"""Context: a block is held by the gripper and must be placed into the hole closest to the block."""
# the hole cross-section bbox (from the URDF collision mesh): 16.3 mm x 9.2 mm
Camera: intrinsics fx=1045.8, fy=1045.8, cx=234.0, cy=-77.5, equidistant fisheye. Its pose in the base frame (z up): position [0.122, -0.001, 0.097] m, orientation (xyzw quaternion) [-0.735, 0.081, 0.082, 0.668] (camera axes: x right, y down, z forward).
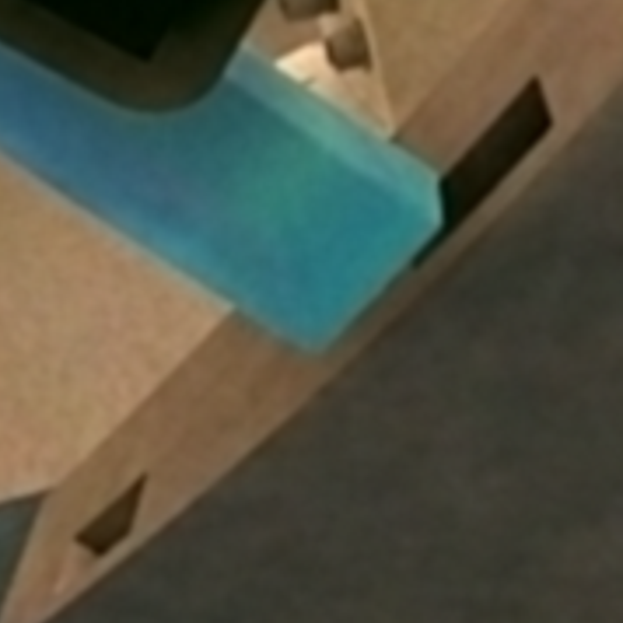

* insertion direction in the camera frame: [0.81, 0.58, 0.06]

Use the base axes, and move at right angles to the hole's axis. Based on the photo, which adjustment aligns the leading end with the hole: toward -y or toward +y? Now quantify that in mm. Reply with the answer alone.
+y, 6.5 mm

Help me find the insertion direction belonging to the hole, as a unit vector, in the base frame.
[0.66, 0.00, -0.75]
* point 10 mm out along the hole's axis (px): (375, 103)
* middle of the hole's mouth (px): (476, 172)
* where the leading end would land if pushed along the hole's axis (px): (423, 294)

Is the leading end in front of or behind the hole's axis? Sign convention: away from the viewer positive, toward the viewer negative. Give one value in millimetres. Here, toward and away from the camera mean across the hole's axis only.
-4.6

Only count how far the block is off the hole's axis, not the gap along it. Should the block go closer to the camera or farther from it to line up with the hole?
Farther
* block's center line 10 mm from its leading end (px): (265, 194)
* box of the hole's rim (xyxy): [409, 72, 554, 274]
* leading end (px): (378, 266)
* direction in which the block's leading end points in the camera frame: [0.82, 0.57, 0.05]
